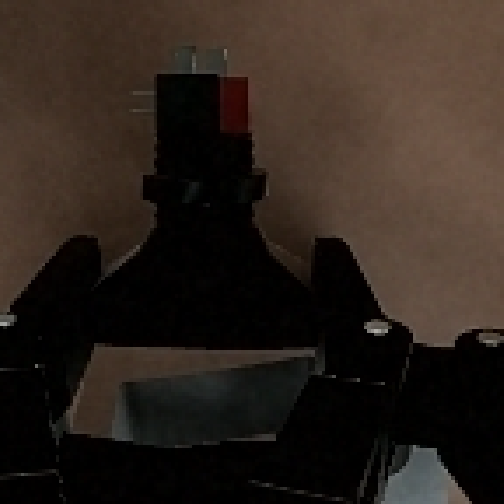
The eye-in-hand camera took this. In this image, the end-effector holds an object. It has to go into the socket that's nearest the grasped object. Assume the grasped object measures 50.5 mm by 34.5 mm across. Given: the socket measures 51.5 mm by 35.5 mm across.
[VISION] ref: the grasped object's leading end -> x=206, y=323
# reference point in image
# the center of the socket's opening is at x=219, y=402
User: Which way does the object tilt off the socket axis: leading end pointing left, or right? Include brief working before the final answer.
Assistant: Leading end at x=206, y=323
50 mm back along its center line: x=203, y=111
If it were straight, that would be at x=172, y=115
The difference has a component of 31.9 px right
At about 4.49 px/mm, that's 31.9 / 4.49 = 7.1 mm
Its rear end leans asin(7.1 / 50) = 8° that way, so its leading end points left
=> left
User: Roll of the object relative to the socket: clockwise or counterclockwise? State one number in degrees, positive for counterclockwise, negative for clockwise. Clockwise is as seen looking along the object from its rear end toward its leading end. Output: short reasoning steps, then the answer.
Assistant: Across its leading end, its midline runs from x=99, y=319 to x=315, y=322
Matched to the socket, that would run from x=97, y=323 to x=313, y=319
So it's rolled about 5° clockwise
=> -5
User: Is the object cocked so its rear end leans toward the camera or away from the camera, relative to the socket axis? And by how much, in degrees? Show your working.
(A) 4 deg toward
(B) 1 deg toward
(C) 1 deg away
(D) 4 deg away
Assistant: If it were straight, the object would be seen about 67° from end-on
It's seen about 71° from end-on
Its rear end leans 71 - 67 = 4° away from the camera, so its leading end points toward the camera
=> D
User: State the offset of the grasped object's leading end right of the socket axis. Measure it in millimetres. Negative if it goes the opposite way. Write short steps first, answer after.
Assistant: Leading end at x=206, y=323, socket at x=219, y=402
Gap along the axis ≈ 21.9 mm
Pushed straight in, it lands at x=219, y=402
Its miss has a component of 0.2 px left
Scale that way ≈ 4.16 px/mm
Offset = 0.2 / 4.16 = 0.0 mm
=> 0.0
